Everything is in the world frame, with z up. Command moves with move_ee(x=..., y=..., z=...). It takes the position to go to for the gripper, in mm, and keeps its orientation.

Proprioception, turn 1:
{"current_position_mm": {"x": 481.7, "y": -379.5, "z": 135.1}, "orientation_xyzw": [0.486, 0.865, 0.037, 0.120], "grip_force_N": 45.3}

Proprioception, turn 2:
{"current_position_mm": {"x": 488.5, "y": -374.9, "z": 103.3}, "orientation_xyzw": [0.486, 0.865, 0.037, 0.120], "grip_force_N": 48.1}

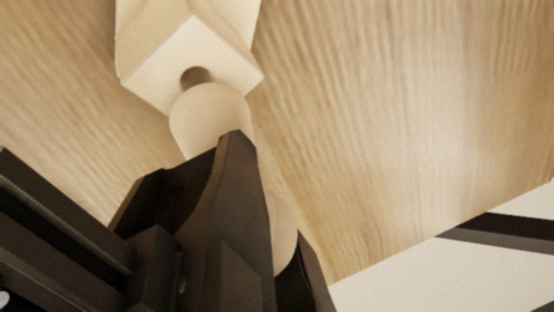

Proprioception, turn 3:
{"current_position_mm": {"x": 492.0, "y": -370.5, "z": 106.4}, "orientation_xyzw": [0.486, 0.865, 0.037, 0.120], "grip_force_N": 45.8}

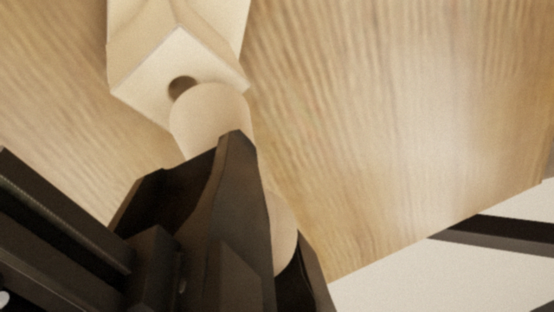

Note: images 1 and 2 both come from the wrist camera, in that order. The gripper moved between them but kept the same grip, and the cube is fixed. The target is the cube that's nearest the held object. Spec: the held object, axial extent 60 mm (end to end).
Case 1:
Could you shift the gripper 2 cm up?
move_ee(x=492.0, y=-370.5, z=126.4)
